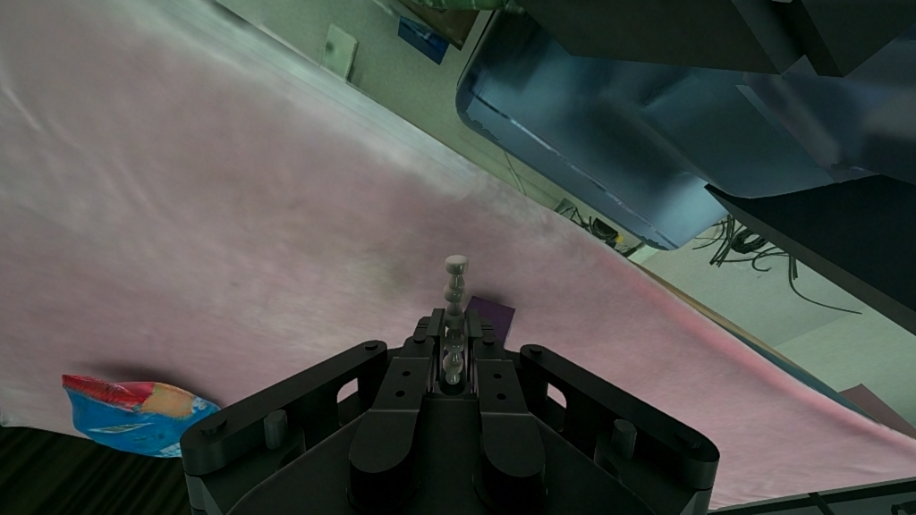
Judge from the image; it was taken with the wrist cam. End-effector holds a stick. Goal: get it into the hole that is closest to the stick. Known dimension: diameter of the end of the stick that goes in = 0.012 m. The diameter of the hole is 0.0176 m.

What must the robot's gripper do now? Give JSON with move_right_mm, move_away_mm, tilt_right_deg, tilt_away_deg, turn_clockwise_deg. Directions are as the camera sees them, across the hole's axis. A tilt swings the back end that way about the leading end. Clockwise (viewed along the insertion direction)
{"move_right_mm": -0.2, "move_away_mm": 0.2, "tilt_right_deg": 0, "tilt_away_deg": -14, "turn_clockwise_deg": 0}
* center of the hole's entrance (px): [452, 382]
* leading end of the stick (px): [452, 379]
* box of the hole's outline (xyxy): [438, 368, 466, 396]
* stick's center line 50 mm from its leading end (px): [454, 312]
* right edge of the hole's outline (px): [466, 382]
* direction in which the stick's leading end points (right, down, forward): [-0.02, 0.92, 0.40]
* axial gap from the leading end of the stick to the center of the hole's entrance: 3.2 mm
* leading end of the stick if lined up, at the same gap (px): [452, 379]
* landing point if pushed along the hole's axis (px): [452, 382]
